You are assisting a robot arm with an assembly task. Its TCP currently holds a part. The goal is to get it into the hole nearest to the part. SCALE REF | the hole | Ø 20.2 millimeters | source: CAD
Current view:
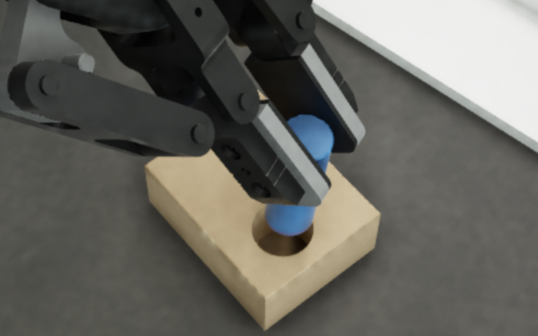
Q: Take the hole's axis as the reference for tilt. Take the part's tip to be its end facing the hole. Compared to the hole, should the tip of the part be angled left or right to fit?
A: Right.

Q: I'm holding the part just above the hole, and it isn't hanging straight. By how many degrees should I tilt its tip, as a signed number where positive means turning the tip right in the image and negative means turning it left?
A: 4.5°

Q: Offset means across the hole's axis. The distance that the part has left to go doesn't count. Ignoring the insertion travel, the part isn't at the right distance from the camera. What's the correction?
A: Bring it closer to the camera.

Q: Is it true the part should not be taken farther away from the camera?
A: Yes
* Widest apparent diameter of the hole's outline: 62 px
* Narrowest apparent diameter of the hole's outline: 55 px

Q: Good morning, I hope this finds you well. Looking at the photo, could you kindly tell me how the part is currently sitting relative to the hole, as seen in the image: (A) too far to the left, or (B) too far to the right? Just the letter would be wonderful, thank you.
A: B
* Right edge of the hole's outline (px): (313, 230)
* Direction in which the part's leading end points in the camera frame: [-0.09, 0.48, 0.87]
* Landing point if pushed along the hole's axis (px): (288, 218)
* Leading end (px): (288, 214)
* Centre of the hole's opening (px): (282, 228)
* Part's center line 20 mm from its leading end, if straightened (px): (290, 183)

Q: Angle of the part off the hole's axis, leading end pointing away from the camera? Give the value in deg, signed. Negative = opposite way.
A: 1.8

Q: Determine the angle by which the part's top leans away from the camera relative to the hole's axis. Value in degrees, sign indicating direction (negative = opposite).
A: -1.8
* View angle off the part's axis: 27.4°
